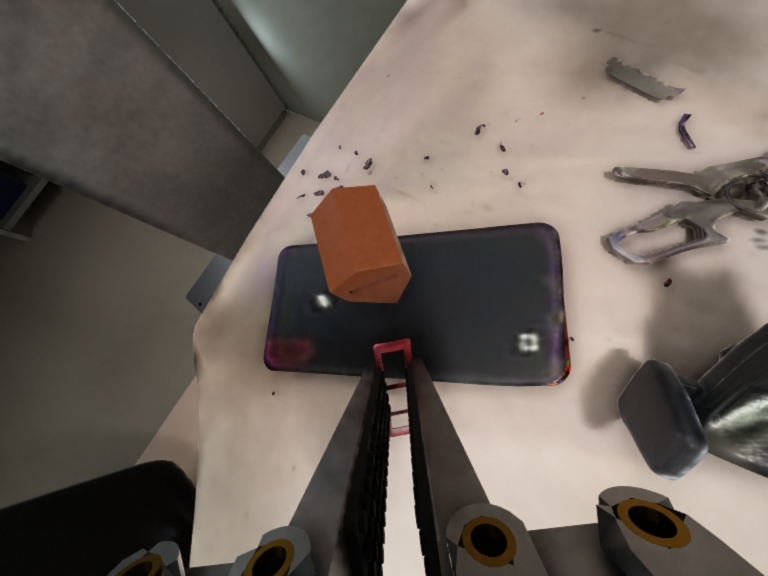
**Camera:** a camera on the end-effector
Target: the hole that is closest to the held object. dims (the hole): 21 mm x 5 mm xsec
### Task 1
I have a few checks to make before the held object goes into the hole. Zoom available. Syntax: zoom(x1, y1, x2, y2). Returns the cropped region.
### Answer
zoom(230, 230, 500, 500)
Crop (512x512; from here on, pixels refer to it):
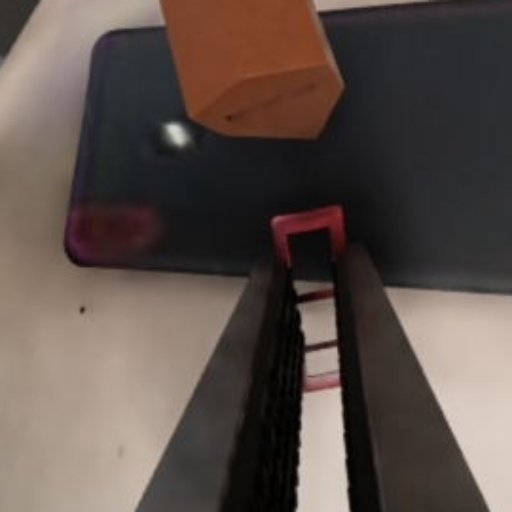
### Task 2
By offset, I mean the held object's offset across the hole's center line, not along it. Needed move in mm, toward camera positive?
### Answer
12.9 mm
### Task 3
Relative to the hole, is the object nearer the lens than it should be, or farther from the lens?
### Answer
Farther
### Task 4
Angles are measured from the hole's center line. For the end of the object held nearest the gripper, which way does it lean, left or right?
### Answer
left
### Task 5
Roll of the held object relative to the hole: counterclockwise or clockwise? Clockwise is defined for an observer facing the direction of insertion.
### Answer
Clockwise
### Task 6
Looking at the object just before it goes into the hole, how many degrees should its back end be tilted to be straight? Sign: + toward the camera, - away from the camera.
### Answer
+14°
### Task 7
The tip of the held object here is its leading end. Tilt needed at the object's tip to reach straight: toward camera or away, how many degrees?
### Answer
Away, 14°
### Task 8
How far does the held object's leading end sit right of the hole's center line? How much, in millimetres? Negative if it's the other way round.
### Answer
0.3
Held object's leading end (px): (305, 210)
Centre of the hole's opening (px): (270, 103)
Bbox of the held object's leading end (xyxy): [270, 204, 340, 217]
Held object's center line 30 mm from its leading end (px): (330, 344)
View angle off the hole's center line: 70°
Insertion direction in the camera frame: [-0.29, -0.90, 0.32]
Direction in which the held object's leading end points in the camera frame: [-0.18, -0.98, 0.09]
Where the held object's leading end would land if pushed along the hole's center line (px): (277, 120)
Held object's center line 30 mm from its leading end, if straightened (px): (348, 348)
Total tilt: 15°
